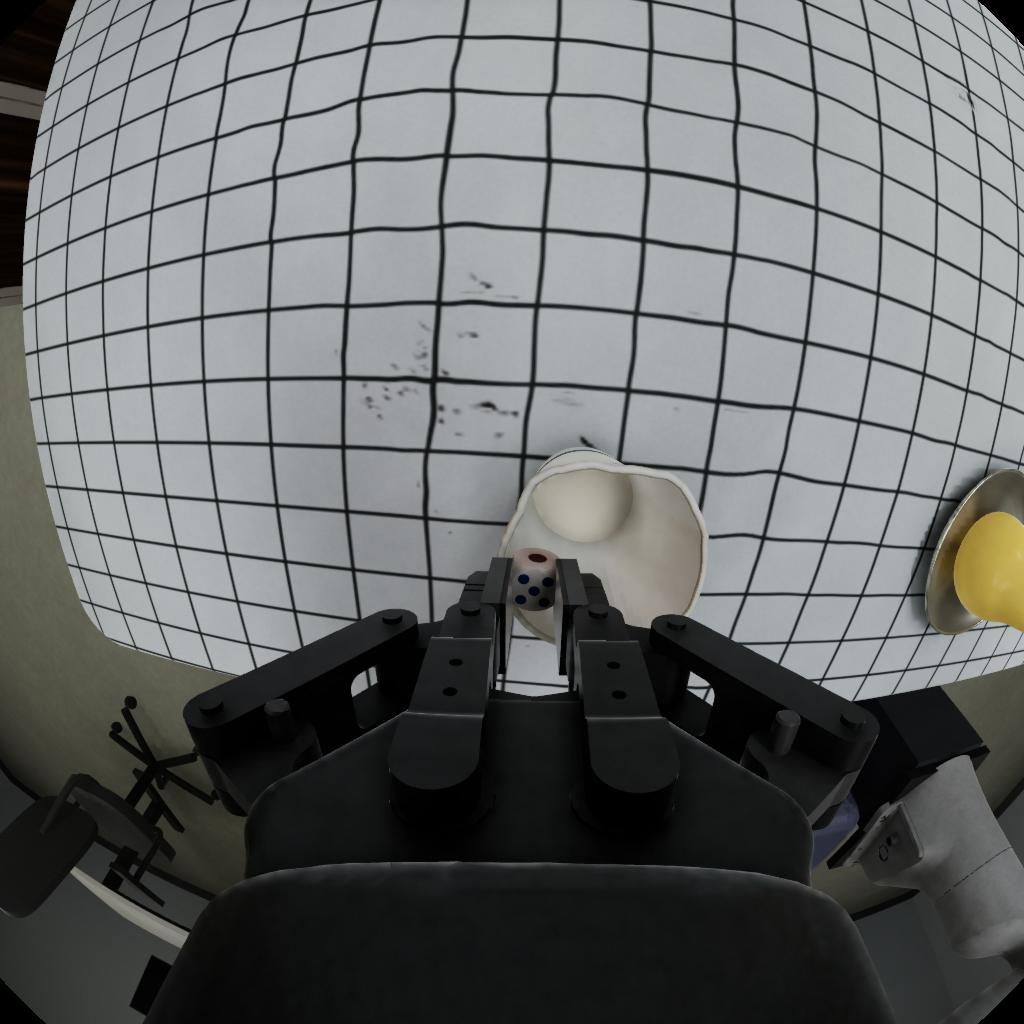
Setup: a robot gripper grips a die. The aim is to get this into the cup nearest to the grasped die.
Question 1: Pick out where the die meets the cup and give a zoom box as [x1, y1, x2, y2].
[170, 340, 770, 940]
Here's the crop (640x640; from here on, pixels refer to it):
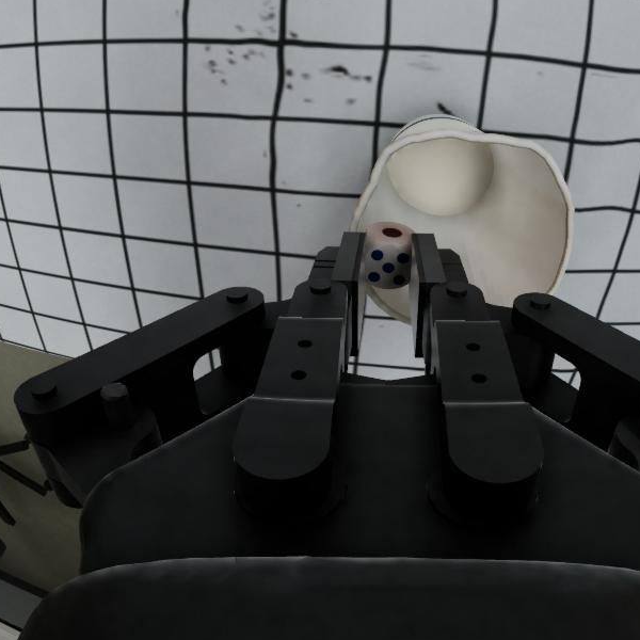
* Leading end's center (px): (388, 242)
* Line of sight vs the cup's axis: 30°
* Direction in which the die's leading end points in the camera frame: [0.05, -0.37, 0.93]

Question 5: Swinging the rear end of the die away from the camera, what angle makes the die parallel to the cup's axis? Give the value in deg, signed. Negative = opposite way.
1

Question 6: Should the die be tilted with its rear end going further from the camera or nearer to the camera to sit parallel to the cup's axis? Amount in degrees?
1° further
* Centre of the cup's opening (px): (468, 238)
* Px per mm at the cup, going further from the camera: 2.6
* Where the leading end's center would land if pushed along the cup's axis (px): (388, 241)
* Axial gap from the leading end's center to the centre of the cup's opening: 1.0 mm
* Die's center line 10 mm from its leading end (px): (388, 258)

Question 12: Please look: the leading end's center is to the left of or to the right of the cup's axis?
Left

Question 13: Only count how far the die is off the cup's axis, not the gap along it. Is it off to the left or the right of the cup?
left
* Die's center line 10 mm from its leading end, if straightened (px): (388, 258)
